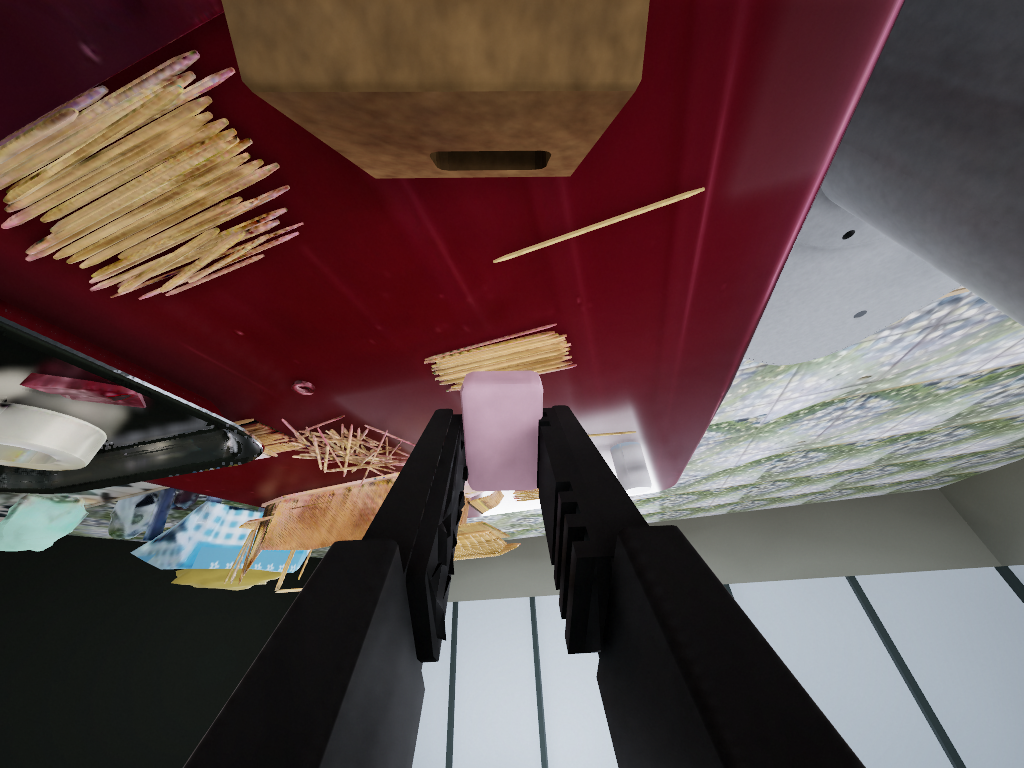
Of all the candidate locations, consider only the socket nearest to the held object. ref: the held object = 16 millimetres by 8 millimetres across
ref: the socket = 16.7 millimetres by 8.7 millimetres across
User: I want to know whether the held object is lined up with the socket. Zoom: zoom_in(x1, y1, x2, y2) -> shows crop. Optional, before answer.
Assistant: zoom_in(280, 140, 740, 600)
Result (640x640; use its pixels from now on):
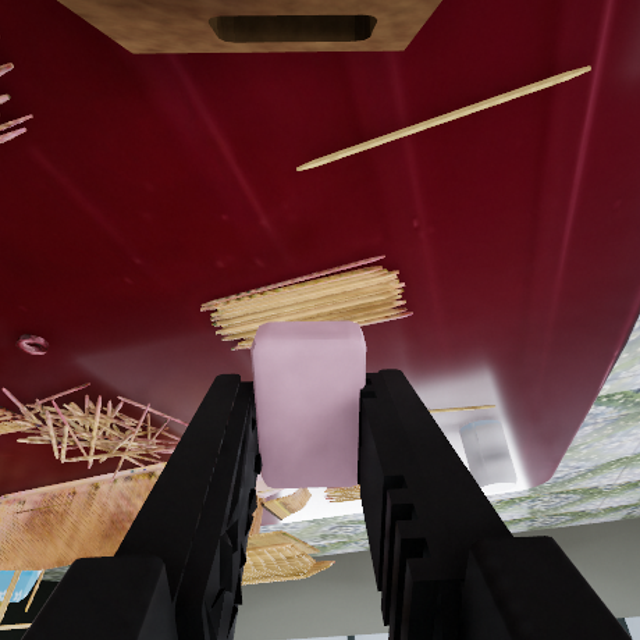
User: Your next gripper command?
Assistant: Move the held object 0.6 mm left and 4.4 mm closer to the camera. Then push it straight in.
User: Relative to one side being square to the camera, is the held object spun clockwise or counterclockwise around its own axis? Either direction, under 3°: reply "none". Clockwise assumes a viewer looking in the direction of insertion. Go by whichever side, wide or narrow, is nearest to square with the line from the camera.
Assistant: none
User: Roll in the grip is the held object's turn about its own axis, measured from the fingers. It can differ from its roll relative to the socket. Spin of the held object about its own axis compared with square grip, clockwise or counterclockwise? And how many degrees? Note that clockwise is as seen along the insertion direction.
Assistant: 2° counterclockwise
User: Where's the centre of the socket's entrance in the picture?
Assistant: [293, 29]
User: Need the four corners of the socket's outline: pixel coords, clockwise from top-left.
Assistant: [203, 16], [380, 14], [368, 41], [221, 42]
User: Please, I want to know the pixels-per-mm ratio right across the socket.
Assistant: 9.6
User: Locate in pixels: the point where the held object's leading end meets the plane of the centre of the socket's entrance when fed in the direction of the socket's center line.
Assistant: [299, 42]
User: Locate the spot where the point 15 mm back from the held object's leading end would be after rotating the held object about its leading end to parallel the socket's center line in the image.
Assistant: [311, 419]
